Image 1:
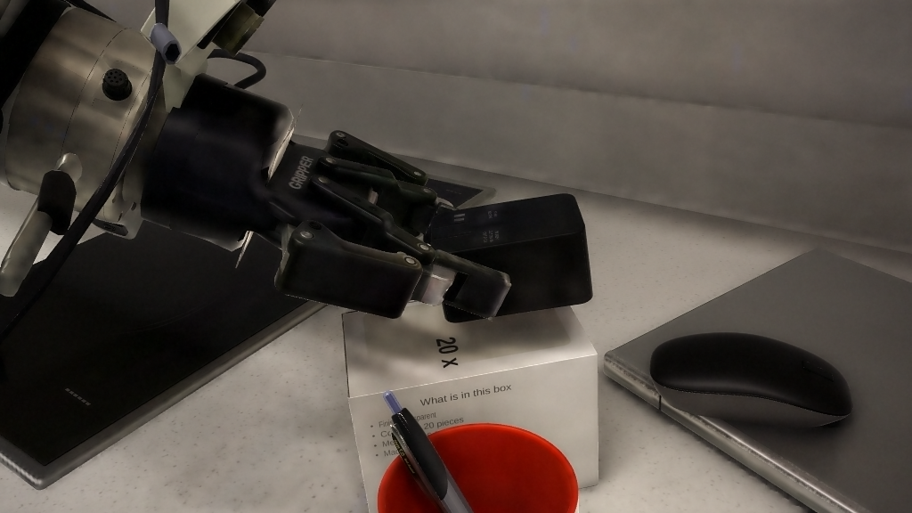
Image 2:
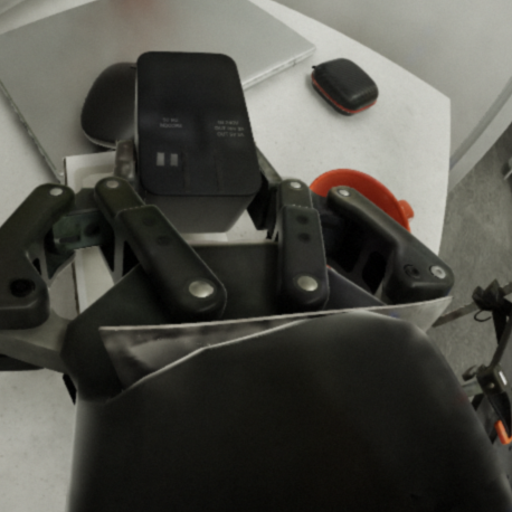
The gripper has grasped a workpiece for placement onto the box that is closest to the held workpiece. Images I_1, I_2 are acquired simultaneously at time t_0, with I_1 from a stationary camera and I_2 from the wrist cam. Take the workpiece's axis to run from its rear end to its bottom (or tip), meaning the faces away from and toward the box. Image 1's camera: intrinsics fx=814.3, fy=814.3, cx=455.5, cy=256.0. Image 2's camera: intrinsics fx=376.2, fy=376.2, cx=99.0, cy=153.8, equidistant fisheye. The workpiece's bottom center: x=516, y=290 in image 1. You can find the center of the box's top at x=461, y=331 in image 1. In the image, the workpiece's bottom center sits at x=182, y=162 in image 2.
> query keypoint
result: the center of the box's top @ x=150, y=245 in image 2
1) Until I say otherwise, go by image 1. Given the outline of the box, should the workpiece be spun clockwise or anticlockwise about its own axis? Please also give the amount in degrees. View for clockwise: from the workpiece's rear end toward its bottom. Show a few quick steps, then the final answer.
Across its bottom, its midline runs from x=444, y=301 to x=588, y=278
Matched to the box, that would run from x=445, y=307 to x=585, y=273
So it's rolled about 10° clockwise
Answer: 10 degrees anticlockwise
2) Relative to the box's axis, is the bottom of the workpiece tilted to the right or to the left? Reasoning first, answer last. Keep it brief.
Bottom at x=516, y=290
30 mm back along its center line: x=507, y=239
If it were straight, that would be at x=513, y=238
The difference has a component of 5.5 px to the left
At about 1.99 px/mm, that's 5.5 / 1.99 = 2.8 mm
Its rear end leans asin(2.8 / 30) = 5° that way, so its bottom points to the right
Answer: Right
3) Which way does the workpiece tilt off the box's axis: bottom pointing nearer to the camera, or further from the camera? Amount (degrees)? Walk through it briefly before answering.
If it were straight, the workpiece would be seen about 60° from end-on
It's seen about 60° from end-on
Its rear end leans 60 - 60 = 0°
Answer: 0 degrees
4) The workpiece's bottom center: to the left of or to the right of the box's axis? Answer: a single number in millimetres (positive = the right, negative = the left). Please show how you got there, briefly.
Bottom at x=516, y=290, box at x=461, y=331
Gap along the axis ≈ 32.0 mm
Pushed straight on, it lands at x=519, y=341
Its miss has a component of 56.9 px to the right
Scale that way ≈ 1.83 px/mm
Offset = 56.9 / 1.83 = 31.1 mm
Answer: 31.1
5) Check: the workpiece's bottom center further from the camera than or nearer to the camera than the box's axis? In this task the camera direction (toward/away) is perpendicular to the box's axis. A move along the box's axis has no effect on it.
Nearer
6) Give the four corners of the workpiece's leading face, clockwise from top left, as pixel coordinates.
x=445, y=279, x=581, y=257, x=595, y=302, x=444, y=326
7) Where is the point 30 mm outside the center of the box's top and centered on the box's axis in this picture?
x=456, y=284
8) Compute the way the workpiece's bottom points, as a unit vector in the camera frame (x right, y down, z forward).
[0.18, 0.87, 0.46]
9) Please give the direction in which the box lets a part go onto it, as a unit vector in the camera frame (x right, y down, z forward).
[0.08, 0.88, 0.46]
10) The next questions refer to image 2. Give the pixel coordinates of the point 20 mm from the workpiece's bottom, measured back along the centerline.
x=188, y=140
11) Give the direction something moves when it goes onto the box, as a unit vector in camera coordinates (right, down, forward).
[0.04, 0.60, 0.80]
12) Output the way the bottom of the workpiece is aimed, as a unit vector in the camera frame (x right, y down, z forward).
[0.05, 0.53, 0.85]
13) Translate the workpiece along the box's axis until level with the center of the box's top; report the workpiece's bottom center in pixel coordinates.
x=174, y=195
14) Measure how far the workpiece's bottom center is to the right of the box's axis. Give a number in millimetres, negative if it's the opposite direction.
6.7
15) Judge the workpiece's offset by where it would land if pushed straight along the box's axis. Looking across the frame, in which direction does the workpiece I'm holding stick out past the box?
To the right.
